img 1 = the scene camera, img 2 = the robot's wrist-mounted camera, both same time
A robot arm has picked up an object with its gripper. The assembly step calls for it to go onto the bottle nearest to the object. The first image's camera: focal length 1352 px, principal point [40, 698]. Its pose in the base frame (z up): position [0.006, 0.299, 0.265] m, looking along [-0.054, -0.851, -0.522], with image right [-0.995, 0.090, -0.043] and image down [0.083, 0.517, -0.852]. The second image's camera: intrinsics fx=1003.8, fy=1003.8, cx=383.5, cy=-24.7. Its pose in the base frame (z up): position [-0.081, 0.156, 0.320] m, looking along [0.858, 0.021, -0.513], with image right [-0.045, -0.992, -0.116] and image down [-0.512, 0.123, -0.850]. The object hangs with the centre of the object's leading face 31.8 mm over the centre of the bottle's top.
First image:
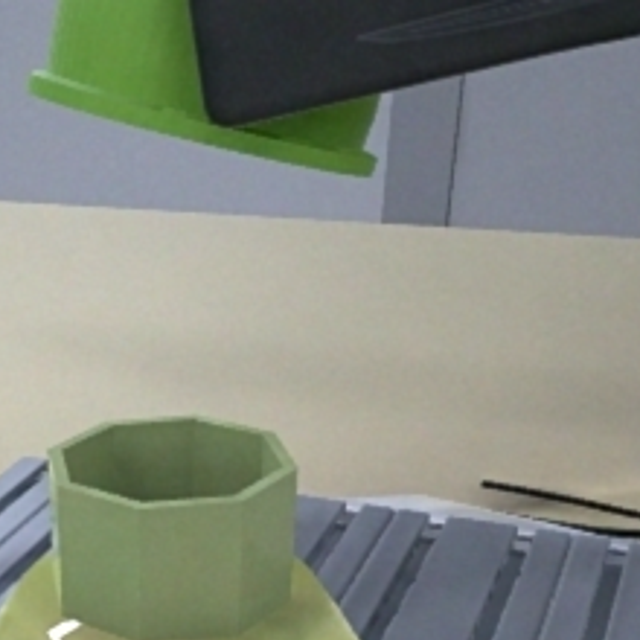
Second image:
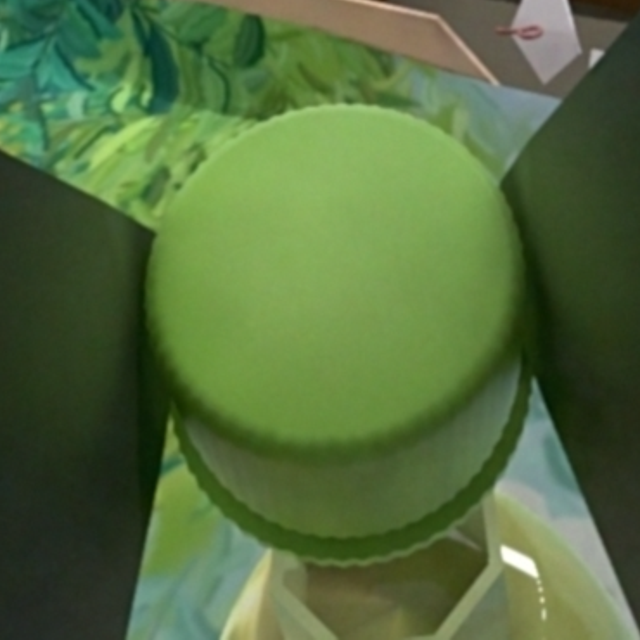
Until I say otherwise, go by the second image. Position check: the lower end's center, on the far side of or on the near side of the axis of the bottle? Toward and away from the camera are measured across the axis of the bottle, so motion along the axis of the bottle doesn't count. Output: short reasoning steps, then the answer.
The second image: lower end at [351, 360], bottle at [385, 530]
The first image: lower end at [199, 132], bottle at [169, 457]
Let g be the gap along the axis, d the offset away from the second image's camera, and s the offset to the right in the second image
s ≈ 0.1 mm
In the second image it looks 13.9 mm out along the axis: 0.51 g + 0.86 d = 13.9
In the first image it looks 30.0 mm out along the axis: 0.93 g - 0.12 d + 0.35 s = 30.0
Solving: g = 31.9 mm, d = -2.7 mm
Answer: near side
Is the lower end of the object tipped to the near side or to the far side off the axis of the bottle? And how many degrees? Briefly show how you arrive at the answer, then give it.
Lower end at [351, 360]
10 mm back along its center line: [343, 311]
If it were straight, that would be at [336, 284]
The difference has a component of 24.5 px to the near side
At about 9.16 px/mm, that's 24.5 / 9.16 = 2.7 mm
Its top leans asin(2.7 / 10) = 16° that way, so its lower end points to the far side
Answer: far side, 16°
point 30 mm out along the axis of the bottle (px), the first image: [171, 156]
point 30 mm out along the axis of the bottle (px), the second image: [348, 350]
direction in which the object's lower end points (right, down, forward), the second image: [0.05, 0.69, 0.72]
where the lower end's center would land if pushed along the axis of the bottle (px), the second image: [391, 554]
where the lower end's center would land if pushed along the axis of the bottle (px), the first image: [193, 454]
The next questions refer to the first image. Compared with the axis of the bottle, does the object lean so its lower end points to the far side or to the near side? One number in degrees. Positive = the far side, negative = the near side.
-6
